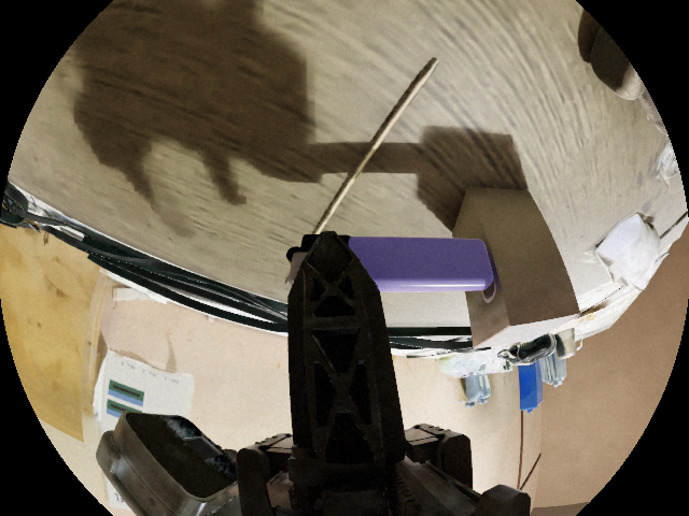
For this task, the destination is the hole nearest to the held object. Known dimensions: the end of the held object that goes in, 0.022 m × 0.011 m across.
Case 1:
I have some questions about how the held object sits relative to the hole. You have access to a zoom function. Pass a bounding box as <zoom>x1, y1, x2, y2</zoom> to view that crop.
<zoom>340, 160, 550, 370</zoom>
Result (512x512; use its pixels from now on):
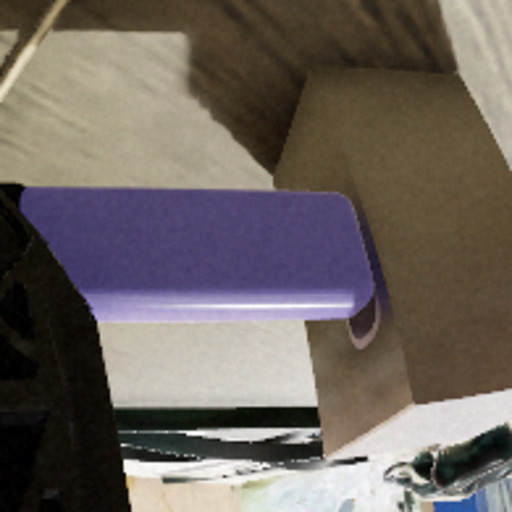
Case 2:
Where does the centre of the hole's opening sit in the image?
(353, 277)
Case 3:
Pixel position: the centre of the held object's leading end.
(357, 254)
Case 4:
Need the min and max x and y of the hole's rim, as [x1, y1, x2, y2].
[333, 217, 375, 339]
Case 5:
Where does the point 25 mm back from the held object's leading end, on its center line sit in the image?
(227, 253)
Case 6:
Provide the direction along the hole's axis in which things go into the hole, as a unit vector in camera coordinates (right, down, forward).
[0.99, -0.03, -0.13]
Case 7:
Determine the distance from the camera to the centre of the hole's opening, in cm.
11.3 cm
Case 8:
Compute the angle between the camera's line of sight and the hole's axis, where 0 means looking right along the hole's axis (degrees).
64
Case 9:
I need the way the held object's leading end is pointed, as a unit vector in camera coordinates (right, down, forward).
[1.00, 0.01, -0.07]
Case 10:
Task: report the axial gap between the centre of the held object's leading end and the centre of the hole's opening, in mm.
2
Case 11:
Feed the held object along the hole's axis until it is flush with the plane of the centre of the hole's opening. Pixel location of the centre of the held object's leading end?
(365, 253)
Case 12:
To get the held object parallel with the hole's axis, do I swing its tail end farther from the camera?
Yes
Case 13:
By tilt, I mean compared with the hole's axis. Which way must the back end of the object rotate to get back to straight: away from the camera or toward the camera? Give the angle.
Away from the camera, 3°
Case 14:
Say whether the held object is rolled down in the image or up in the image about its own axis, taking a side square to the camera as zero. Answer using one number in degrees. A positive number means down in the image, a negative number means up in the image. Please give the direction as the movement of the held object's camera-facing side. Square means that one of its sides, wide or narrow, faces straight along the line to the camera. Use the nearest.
-29
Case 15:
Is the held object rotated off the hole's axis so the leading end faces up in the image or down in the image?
Down
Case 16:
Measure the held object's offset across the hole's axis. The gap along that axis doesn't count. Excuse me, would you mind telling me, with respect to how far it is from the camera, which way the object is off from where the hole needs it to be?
Too near the camera
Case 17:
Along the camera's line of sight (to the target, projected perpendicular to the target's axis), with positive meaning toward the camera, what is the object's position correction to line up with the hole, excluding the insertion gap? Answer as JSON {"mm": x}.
{"mm": -6}
